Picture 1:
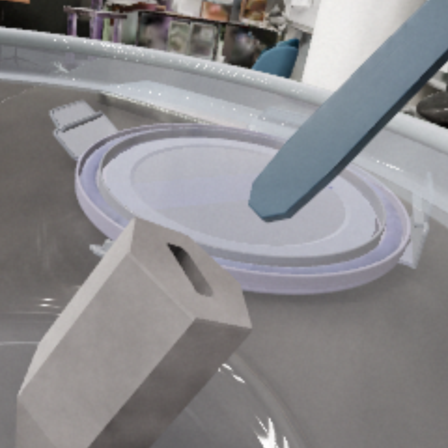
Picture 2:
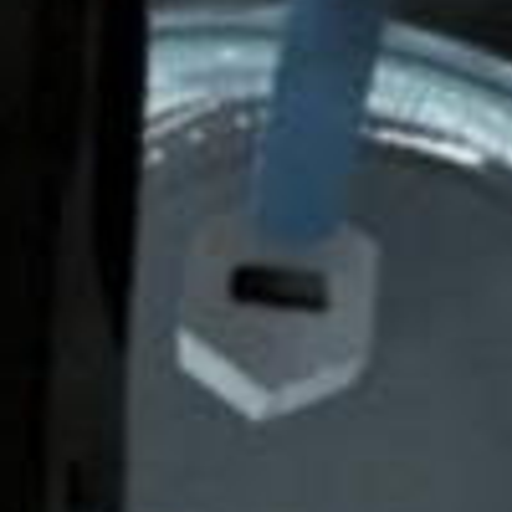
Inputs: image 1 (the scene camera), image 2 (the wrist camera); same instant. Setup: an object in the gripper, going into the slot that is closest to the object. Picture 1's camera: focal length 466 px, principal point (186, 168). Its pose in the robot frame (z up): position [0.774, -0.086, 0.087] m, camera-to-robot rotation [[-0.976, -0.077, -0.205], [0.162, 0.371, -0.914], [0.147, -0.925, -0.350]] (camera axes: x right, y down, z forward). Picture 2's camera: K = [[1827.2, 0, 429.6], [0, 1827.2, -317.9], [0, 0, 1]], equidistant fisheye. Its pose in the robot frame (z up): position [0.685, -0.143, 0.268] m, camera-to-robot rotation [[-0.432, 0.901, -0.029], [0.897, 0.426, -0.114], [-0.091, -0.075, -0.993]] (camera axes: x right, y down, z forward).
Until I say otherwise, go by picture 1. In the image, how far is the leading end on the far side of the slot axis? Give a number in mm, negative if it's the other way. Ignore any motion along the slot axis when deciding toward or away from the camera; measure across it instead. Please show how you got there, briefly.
Leading end at (256, 214), slot at (191, 269)
Gap along the axis ≈ 14.2 mm
Pushed straight in, it lands at (206, 275)
Its miss has a component of 5.5 px to the far side
Scale that way ≈ 2.11 px/mm
Offset = 5.5 / 2.11 = 2.6 mm
=> 2.6
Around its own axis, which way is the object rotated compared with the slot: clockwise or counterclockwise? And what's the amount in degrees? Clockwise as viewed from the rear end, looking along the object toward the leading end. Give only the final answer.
Counterclockwise, 3°
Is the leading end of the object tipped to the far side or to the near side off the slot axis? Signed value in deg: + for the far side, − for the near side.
-8
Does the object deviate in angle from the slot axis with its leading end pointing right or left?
Left
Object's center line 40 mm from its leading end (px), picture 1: (430, 38)
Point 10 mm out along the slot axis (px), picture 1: (226, 225)
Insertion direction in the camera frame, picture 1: [-0.59, 0.78, 0.21]
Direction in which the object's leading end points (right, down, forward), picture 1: [-0.69, 0.72, 0.09]
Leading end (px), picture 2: (293, 236)
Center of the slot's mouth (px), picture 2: (280, 286)
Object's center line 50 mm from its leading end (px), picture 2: (323, 45)
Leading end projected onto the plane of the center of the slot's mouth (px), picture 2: (287, 259)
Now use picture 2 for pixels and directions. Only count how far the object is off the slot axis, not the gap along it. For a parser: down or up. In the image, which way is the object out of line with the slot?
up
